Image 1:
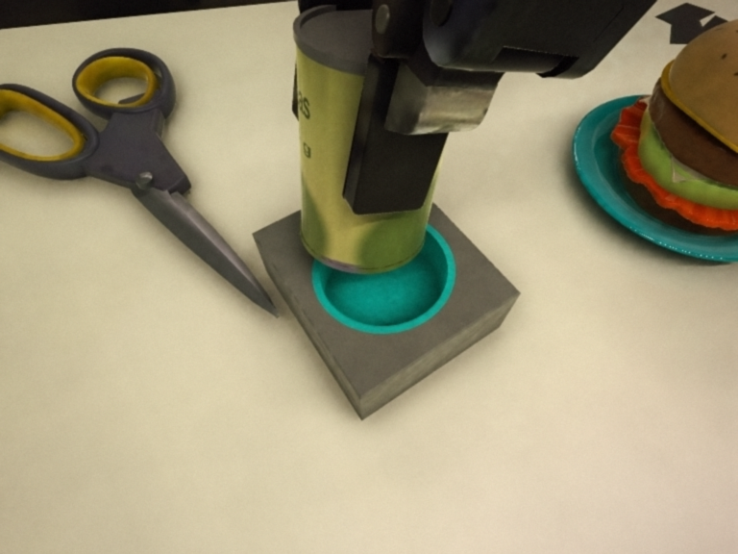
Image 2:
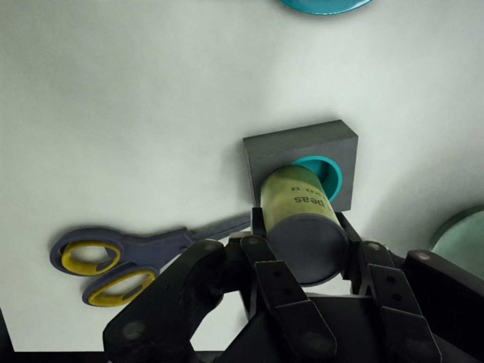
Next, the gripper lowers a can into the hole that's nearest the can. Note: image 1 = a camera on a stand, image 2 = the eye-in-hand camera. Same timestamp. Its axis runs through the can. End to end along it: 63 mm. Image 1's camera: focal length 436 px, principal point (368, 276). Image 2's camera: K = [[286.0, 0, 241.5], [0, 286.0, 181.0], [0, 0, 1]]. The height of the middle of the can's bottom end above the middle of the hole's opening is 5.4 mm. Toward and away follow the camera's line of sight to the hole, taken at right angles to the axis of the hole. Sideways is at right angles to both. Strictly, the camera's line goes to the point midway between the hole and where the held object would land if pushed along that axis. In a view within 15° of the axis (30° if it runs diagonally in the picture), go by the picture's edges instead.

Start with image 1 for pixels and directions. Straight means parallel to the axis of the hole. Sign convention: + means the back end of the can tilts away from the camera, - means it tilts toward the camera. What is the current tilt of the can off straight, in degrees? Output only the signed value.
+13
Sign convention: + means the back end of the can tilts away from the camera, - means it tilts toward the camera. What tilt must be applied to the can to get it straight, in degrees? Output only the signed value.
-13
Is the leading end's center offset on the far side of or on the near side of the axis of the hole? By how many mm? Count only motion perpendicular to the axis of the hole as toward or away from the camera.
12.0 mm to the far side
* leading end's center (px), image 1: (363, 229)
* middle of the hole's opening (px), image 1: (383, 267)
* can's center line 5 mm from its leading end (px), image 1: (364, 217)
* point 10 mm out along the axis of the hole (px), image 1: (384, 251)
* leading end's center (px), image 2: (290, 194)
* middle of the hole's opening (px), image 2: (308, 186)
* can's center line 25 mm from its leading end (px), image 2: (296, 213)
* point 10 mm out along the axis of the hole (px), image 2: (313, 195)
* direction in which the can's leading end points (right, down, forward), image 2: [0.03, -0.43, 0.90]
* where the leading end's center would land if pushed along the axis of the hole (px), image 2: (288, 189)
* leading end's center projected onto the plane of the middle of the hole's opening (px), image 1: (363, 238)
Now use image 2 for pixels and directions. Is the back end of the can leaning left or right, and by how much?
Left, 4°
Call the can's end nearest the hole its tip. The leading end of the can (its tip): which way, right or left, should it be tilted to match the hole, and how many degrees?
Left, 4°
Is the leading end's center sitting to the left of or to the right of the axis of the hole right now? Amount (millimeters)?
12.9 mm left
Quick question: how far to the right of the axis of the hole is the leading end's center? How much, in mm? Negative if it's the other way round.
-12.9
